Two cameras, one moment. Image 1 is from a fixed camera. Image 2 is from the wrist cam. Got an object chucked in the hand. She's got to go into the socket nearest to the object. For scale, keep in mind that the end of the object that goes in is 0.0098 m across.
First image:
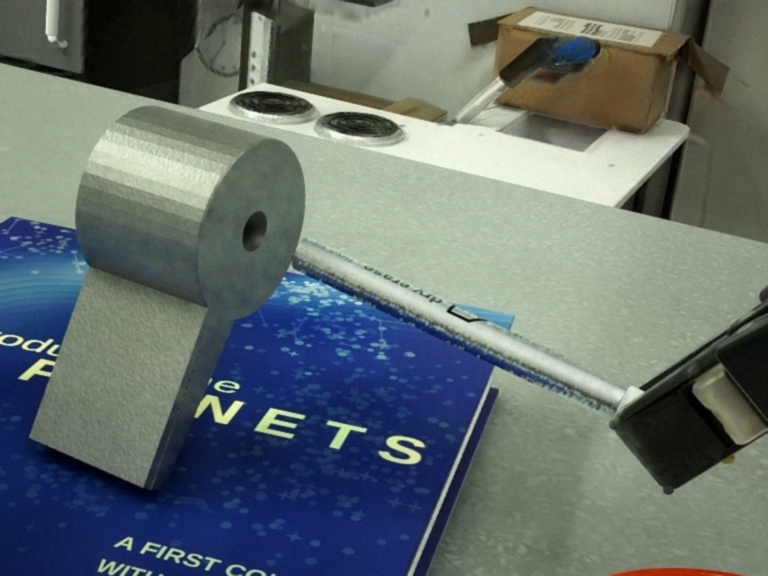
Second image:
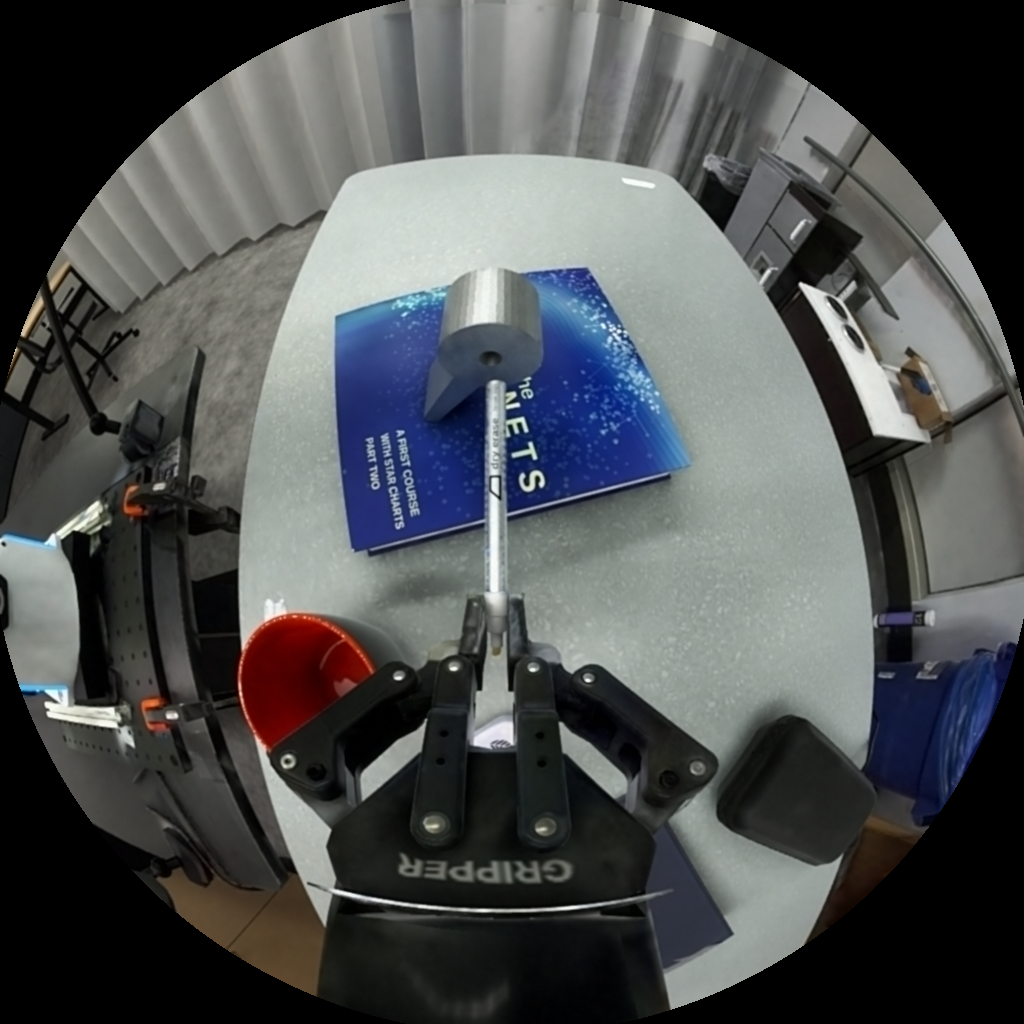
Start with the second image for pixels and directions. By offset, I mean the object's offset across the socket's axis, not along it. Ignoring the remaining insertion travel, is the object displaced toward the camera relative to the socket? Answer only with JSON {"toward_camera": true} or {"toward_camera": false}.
{"toward_camera": false}
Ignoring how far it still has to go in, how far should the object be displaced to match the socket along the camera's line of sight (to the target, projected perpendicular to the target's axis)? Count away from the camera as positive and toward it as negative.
-3 mm
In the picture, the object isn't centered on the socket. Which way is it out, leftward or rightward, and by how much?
Rightward, 3 mm
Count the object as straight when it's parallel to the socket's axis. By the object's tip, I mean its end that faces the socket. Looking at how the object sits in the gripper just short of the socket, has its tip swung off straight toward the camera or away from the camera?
Its tip has swung 8° toward the camera.
